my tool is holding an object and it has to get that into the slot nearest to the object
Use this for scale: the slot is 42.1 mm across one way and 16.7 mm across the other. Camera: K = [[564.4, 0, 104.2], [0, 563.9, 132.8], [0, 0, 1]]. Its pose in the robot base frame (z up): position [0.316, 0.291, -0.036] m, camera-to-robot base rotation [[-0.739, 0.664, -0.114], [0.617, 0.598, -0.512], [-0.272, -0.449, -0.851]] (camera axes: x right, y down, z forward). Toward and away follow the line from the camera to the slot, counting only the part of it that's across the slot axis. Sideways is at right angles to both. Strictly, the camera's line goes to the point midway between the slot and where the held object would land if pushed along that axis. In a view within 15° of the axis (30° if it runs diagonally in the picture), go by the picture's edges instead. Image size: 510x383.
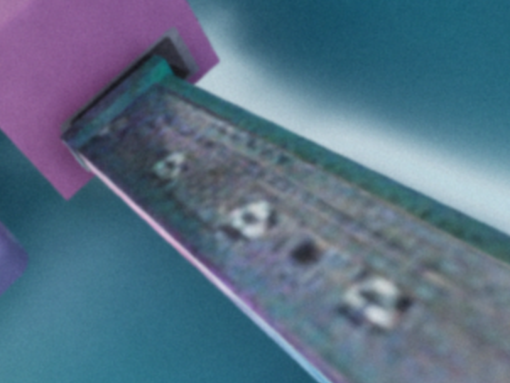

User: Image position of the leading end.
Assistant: [117, 109]
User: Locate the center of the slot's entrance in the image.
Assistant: [132, 97]
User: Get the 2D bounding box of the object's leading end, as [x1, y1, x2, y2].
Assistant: [57, 52, 173, 165]
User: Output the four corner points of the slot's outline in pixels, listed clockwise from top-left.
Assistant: [68, 123], [167, 34], [190, 72], [97, 157]
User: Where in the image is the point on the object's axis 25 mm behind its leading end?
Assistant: [159, 137]
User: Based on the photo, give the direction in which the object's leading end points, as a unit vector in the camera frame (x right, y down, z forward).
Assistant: [-0.45, -0.35, 0.82]
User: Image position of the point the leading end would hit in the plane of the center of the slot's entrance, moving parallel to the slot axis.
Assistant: [115, 107]
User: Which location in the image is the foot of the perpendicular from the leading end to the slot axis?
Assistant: [134, 98]
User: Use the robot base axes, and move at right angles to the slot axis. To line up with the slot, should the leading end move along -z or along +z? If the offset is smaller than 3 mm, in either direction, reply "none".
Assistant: none
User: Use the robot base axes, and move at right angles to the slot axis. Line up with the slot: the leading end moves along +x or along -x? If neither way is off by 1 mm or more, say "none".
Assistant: -x
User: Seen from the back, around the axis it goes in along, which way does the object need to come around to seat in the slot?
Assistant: Counterclockwise
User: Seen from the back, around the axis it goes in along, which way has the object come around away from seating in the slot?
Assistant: Clockwise
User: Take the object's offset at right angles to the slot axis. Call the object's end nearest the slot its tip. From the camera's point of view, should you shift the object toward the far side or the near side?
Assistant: The far side
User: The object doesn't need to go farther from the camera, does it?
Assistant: Yes, it does.
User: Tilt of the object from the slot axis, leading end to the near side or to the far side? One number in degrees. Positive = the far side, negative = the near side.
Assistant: -1
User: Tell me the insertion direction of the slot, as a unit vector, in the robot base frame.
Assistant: [0.00, -0.90, -0.44]
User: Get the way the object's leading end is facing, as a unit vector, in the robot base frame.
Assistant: [0.01, -0.91, -0.42]
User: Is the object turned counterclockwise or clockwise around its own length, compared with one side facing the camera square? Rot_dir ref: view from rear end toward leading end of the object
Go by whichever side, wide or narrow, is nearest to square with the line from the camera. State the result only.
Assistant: clockwise
